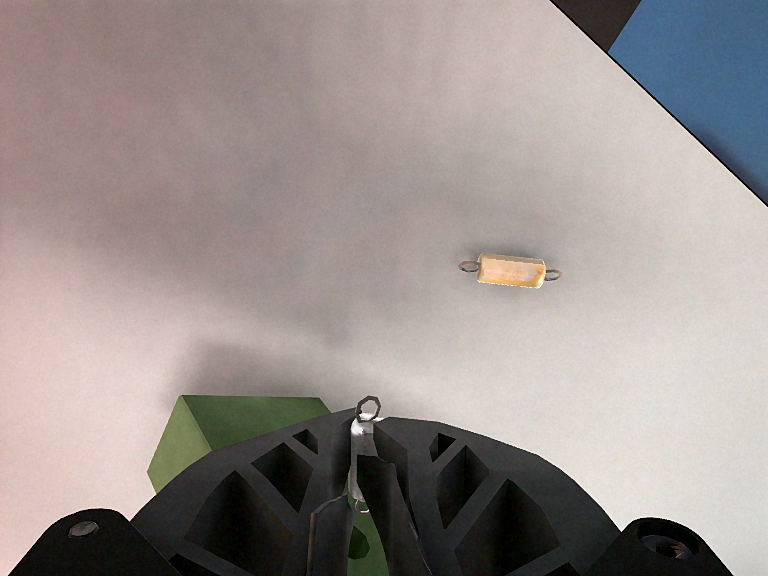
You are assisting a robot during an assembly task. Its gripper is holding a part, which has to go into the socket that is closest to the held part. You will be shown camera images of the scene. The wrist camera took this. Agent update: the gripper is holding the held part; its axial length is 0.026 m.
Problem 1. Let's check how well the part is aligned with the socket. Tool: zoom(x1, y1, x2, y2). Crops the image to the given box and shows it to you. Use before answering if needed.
zoom(290, 356, 510, 576)
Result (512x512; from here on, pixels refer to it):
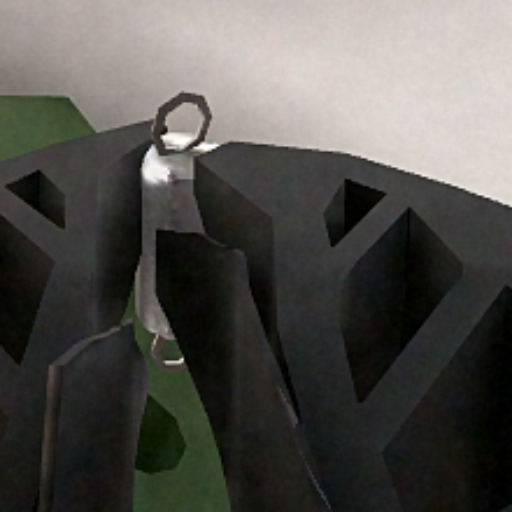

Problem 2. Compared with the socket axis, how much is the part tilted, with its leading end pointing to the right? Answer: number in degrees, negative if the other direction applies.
24

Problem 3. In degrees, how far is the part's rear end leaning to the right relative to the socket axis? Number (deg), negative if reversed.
-24

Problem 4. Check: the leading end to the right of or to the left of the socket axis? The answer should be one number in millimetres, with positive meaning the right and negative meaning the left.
1.1

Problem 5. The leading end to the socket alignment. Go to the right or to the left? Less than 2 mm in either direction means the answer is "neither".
neither

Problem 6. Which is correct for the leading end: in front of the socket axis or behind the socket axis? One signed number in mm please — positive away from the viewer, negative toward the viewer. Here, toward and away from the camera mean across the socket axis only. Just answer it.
4.3

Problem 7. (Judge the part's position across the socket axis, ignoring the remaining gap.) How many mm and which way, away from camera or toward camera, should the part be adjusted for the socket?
4.3 mm toward the camera.
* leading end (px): (180, 371)
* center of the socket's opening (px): (133, 427)
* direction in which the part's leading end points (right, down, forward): [-0.01, 0.96, 0.28]
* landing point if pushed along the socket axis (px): (160, 406)
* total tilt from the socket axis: 25°
